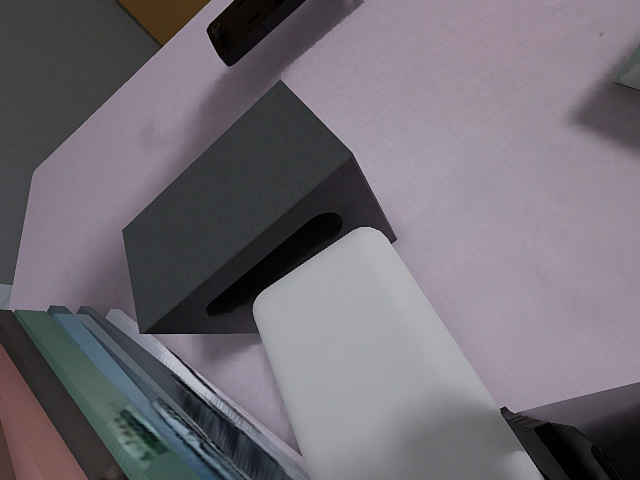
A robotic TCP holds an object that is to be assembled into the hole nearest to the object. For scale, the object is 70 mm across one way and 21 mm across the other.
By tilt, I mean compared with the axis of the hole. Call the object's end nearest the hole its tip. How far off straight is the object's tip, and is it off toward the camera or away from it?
6°, toward the camera
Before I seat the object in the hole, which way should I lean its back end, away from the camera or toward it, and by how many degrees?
Toward the camera, by 6 degrees.
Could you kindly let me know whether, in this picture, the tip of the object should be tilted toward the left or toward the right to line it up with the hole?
The tip should be tilted toward the left.
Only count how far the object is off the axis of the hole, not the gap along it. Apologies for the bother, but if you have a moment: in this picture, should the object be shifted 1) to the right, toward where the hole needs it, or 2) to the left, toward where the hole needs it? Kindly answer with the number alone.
2
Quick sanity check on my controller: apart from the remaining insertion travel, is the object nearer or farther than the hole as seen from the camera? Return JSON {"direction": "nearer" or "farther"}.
{"direction": "farther"}
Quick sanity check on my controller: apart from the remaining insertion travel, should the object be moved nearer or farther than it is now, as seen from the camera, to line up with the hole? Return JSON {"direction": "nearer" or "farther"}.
{"direction": "nearer"}
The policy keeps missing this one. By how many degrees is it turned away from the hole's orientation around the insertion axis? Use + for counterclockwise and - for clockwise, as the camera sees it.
3°
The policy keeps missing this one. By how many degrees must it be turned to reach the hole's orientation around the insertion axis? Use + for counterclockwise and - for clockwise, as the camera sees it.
-3°
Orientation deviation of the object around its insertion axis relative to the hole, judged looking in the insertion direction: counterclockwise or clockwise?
counterclockwise
